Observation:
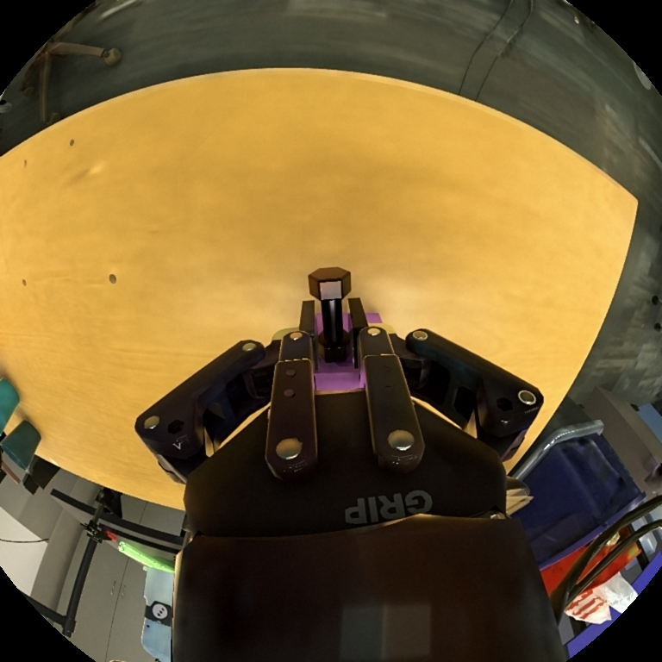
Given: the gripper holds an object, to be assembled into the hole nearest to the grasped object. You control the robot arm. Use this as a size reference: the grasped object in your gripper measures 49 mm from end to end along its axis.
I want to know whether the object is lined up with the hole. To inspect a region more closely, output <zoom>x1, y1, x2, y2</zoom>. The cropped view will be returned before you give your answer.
<zoom>270, 230, 430, 390</zoom>
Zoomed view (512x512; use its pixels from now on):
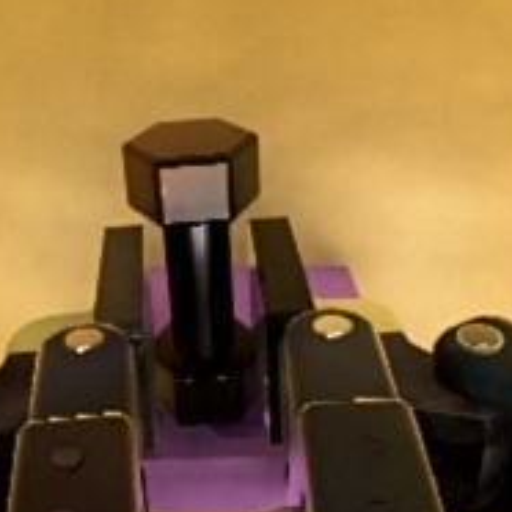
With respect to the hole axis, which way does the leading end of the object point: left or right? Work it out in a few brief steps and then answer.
Leading end at [208, 397]
30 mm back along its center line: [197, 247]
If it were straight, that would be at [211, 245]
The difference has a component of 13.6 px left
At about 6.11 px/mm, that's 13.6 / 6.11 = 2.2 mm
Its rear end leans asin(2.2 / 30) = 4° that way, so its leading end points right
So: right
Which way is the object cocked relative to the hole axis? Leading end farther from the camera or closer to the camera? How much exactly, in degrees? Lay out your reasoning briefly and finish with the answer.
Leading end at [208, 397]
30 mm back along its center line: [197, 247]
If it were straight, that would be at [211, 245]
The difference has a component of 2.6 px closer to the camera
At about 2.59 px/mm, that's 2.6 / 2.59 = 1.0 mm
Its rear end leans asin(1.0 / 30) = 2° that way, so its leading end points farther from the camera
So: farther, 2 degrees
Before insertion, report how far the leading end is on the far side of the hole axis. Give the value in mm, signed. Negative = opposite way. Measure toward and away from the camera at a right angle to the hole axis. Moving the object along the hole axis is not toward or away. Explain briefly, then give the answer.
Leading end at [208, 397], hole at [254, 396]
Gap along the axis ≈ 1.4 mm
Pushed straight in, it lands at [208, 403]
Its miss has a component of 8.8 px closer to the camera
Scale that way ≈ 3.12 px/mm
Offset = 8.8 / 3.12 = 2.8 mm
So: -2.8
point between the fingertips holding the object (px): [199, 273]
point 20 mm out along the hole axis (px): [259, 300]
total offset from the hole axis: 8.8 mm
